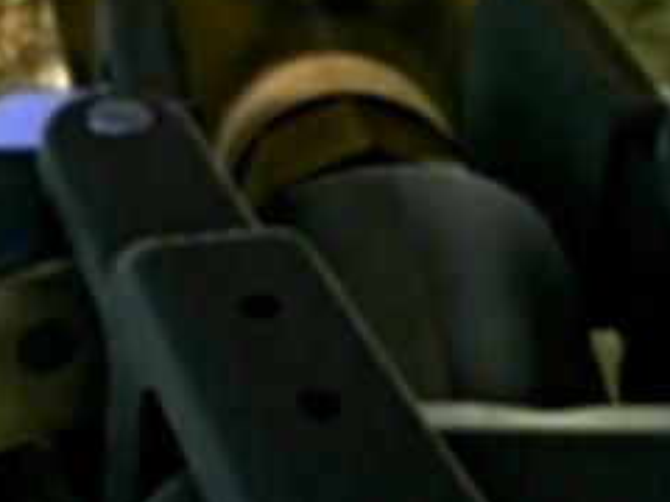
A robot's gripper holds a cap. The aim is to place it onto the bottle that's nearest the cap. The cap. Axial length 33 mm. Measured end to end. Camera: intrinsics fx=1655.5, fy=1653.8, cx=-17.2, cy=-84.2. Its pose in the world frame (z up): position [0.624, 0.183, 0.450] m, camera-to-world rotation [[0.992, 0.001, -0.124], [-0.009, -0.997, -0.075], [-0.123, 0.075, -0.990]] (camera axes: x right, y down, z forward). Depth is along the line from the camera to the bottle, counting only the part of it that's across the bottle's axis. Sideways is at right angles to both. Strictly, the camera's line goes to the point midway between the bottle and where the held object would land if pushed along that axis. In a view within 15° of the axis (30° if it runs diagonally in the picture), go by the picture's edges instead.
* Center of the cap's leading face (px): x=376, y=278
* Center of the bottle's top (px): x=377, y=283
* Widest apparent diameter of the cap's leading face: 364 px
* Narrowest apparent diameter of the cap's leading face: 223 px
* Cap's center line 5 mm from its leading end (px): x=387, y=325
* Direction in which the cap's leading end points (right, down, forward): [0.01, -0.63, 0.77]
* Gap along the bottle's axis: 10.8 mm
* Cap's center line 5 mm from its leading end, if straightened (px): x=383, y=295
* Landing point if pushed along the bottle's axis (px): x=363, y=244

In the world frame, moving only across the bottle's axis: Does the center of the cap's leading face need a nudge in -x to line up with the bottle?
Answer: No

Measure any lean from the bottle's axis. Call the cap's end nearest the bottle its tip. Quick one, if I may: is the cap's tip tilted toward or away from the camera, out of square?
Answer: Toward

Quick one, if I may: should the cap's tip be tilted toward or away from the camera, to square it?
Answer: Away

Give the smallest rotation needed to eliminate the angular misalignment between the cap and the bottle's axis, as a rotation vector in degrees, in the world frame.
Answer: [-35, -5, 0]

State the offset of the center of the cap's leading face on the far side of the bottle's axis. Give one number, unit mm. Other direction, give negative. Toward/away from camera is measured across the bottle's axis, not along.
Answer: -3.9

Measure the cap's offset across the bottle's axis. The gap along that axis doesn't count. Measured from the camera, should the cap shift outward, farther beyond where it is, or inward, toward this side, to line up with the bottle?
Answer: Outward

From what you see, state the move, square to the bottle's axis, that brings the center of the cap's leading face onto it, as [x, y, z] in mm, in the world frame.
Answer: [1.3, -3.6, 0.0]

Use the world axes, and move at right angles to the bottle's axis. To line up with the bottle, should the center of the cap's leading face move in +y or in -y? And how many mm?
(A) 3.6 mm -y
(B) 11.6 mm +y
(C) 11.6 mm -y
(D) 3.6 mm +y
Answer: A
